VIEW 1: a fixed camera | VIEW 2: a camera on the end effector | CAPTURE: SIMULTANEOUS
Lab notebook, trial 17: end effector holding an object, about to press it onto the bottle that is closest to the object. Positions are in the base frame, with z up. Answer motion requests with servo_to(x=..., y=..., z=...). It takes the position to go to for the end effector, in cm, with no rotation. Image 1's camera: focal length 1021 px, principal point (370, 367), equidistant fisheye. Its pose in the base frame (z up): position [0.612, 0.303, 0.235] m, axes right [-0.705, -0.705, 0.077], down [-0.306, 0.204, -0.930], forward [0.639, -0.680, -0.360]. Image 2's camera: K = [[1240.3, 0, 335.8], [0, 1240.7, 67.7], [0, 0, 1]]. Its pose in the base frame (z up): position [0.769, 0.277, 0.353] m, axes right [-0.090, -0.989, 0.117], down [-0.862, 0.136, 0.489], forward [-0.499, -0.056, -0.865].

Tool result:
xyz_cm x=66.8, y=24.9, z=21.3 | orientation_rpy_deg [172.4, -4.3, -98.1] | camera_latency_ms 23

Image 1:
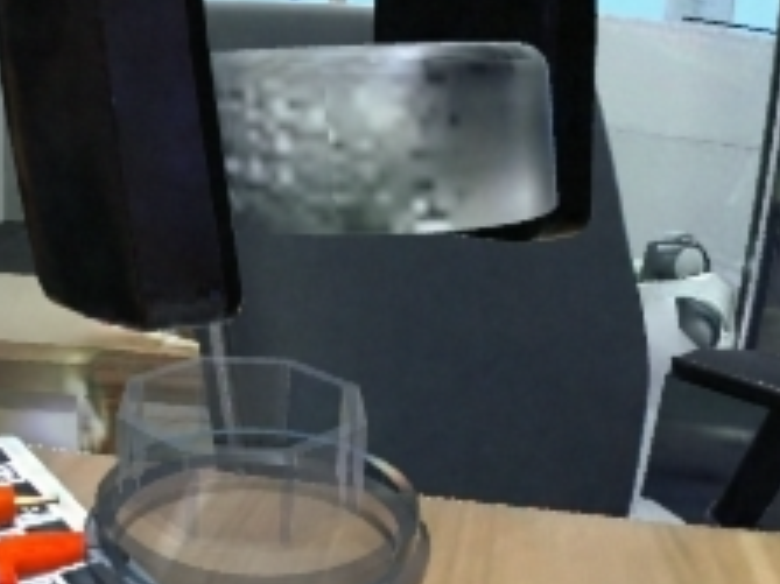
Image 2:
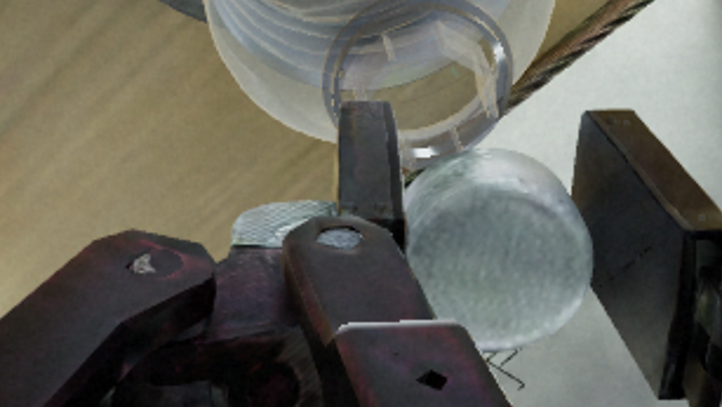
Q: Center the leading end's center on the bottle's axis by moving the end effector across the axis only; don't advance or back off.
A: servo_to(x=67.7, y=25.3, z=21.3)
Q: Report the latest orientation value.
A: [172.4, -4.3, -98.1]
